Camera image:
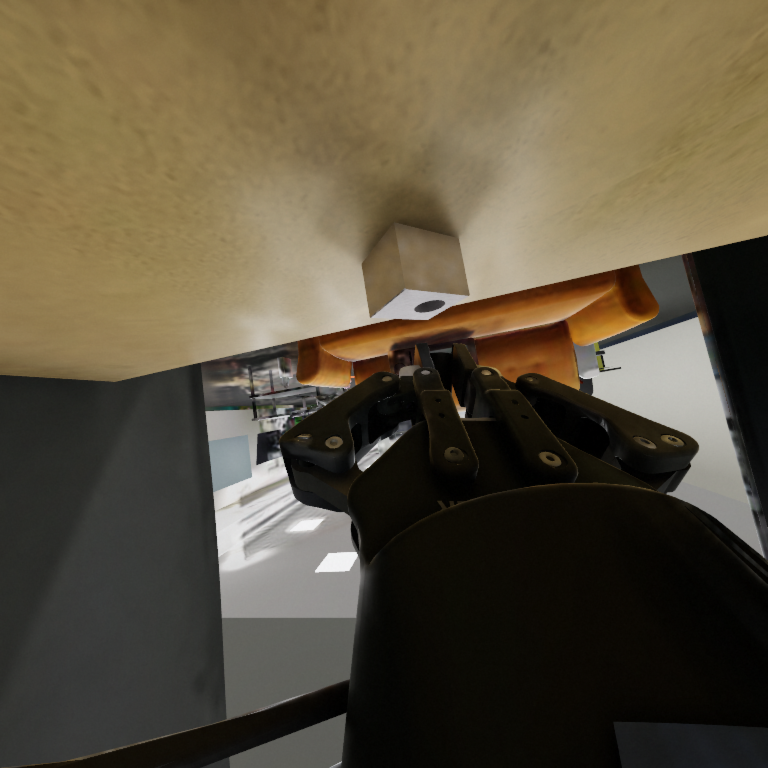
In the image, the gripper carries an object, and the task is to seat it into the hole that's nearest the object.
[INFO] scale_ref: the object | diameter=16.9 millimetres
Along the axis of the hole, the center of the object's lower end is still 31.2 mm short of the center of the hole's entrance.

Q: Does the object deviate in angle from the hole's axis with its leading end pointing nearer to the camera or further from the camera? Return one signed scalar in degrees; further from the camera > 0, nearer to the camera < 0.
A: 2
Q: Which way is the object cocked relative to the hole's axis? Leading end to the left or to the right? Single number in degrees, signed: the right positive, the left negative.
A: 10
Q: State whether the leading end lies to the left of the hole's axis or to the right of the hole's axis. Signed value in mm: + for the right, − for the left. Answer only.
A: 0.4
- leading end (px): (438, 355)
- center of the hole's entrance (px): (429, 306)
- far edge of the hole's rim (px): (430, 311)
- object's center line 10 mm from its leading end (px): (438, 371)
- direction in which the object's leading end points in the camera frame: [0.02, -0.99, 0.10]
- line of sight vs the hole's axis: 71 degrees
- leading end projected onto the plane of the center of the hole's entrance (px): (430, 306)
